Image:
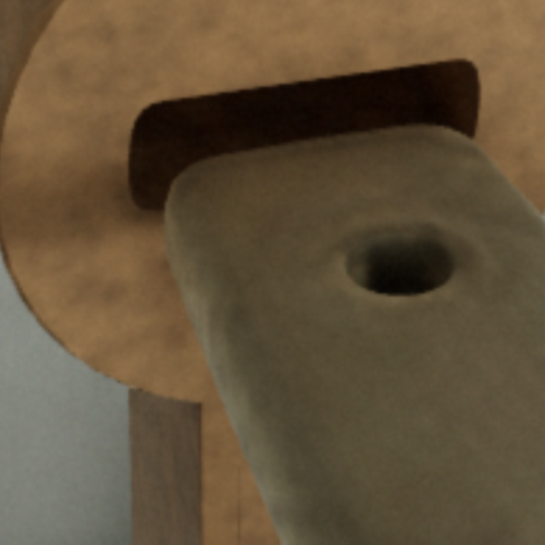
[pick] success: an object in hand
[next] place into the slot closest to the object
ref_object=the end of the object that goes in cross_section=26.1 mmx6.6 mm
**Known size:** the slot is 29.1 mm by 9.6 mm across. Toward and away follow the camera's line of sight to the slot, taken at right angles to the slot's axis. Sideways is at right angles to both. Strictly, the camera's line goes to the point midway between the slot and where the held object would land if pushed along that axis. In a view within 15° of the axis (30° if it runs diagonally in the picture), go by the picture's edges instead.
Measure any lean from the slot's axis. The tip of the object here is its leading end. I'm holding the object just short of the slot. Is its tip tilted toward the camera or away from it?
Away from the camera.
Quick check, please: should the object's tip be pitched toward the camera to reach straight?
Yes
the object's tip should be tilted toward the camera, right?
yes
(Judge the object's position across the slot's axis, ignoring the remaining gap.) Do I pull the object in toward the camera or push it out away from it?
Pull it in toward the camera, 2 mm.
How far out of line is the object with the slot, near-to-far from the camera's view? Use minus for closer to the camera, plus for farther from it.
+2 mm
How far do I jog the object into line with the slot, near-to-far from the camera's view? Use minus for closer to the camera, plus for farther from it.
-2 mm
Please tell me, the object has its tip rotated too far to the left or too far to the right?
Too far to the left.
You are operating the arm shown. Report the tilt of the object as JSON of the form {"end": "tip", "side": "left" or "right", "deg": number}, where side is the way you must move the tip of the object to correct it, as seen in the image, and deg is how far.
{"end": "tip", "side": "right", "deg": 5}
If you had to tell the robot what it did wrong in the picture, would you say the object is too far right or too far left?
I'd say it's too far left.
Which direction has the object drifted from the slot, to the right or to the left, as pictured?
It has drifted to the left.
